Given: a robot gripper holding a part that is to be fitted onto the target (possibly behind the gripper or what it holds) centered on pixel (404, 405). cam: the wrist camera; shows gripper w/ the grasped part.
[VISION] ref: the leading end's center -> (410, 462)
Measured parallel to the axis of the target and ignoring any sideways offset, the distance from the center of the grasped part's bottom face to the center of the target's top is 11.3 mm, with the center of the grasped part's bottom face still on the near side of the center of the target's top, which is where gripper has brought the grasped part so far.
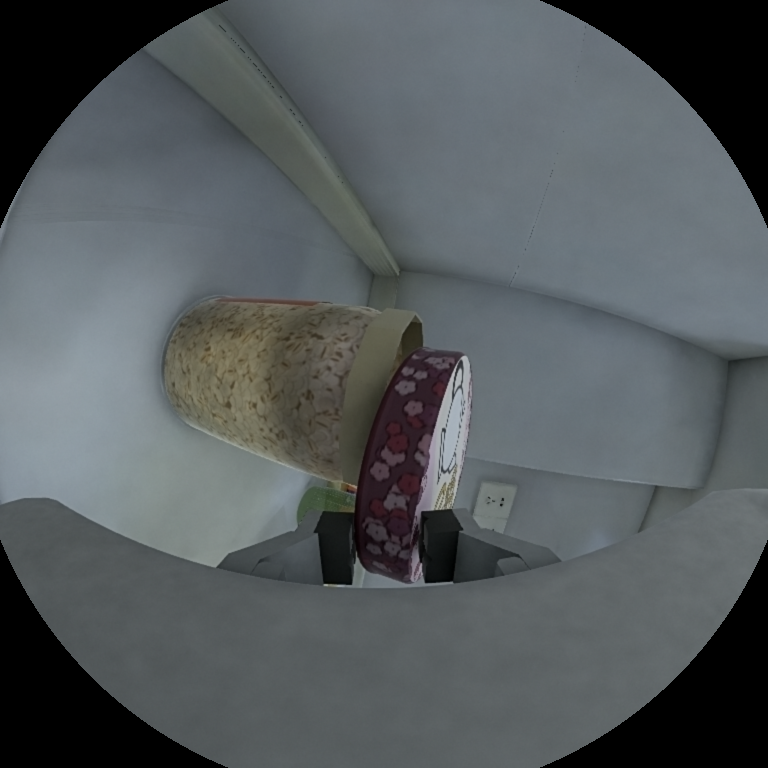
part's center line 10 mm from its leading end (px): (432, 467)
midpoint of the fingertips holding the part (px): (387, 529)
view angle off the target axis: 81°
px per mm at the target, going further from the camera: 0.4
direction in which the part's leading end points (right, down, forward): [-0.90, -0.12, 0.41]
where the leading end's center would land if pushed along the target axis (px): (387, 457)
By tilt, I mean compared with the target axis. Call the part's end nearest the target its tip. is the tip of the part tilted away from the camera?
yes
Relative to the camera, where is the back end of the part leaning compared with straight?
Toward the camera
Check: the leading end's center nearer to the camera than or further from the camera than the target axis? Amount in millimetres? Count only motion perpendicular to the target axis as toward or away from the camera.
Unclear from this view: probably between 23 mm nearer and 11 mm nearer. A closer look or another angle would help.
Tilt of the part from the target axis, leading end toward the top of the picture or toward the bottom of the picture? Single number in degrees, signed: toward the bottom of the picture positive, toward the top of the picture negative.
1
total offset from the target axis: 30 mm
